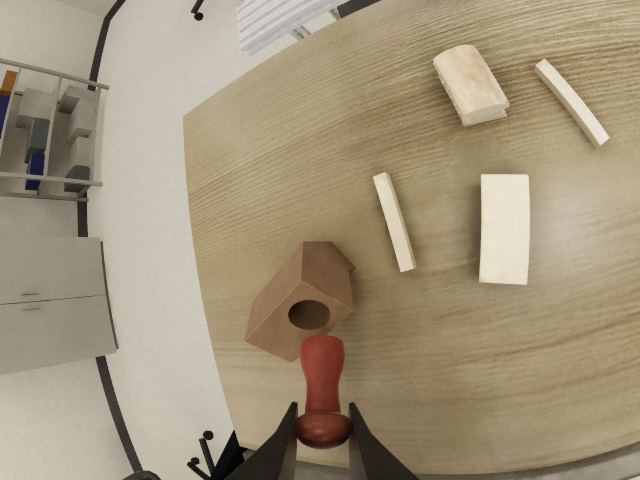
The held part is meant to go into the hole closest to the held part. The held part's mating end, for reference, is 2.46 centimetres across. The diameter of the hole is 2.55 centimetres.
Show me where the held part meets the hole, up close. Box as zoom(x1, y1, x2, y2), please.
zoom(160, 230, 410, 480)
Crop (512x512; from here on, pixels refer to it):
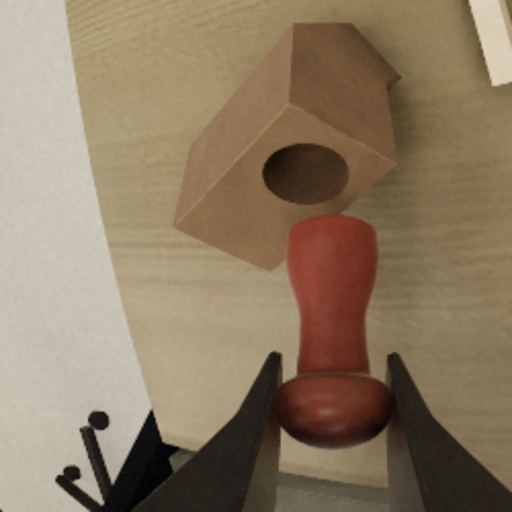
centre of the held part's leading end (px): [332, 234]
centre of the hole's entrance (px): [305, 175]
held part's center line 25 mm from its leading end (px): [332, 322]
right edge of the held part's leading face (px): [377, 233]
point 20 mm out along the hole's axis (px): [305, 227]
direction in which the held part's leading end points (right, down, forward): [0.00, -0.70, 0.71]
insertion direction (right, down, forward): [-0.01, -0.51, 0.86]
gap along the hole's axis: 22.2 mm
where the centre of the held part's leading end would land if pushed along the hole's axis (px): [330, 176]
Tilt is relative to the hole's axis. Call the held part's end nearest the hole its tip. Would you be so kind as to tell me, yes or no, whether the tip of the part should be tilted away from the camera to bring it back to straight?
Yes
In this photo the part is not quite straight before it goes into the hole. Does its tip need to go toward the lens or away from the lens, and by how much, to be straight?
Away from the lens, 13.8°
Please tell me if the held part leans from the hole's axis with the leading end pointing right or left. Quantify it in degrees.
right, 0.5 deg
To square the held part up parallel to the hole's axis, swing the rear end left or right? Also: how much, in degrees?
right, 0.5 deg
